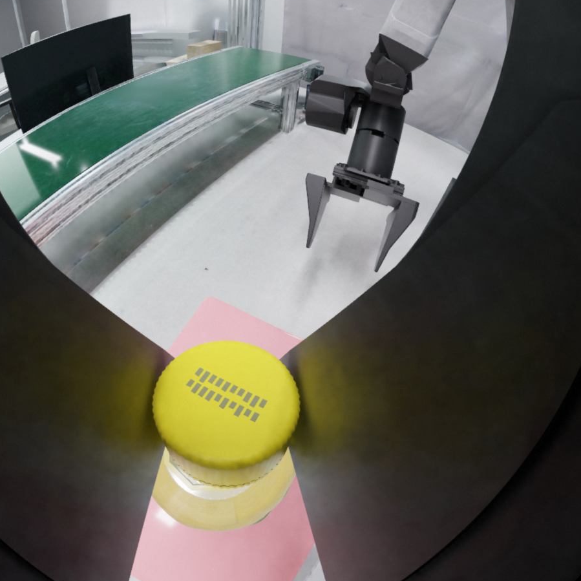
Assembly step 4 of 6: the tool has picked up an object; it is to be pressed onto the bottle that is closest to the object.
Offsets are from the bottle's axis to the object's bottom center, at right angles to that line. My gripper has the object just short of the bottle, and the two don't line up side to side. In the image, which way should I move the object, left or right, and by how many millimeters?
Left, 4.7 mm
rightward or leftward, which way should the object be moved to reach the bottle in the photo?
leftward
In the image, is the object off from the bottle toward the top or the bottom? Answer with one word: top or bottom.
top
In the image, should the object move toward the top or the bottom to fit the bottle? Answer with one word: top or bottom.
bottom
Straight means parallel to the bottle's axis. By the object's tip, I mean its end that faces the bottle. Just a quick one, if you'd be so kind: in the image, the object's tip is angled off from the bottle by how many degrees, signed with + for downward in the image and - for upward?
+13.5°
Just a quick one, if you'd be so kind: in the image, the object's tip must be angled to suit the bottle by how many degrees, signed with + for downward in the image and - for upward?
-13.5°
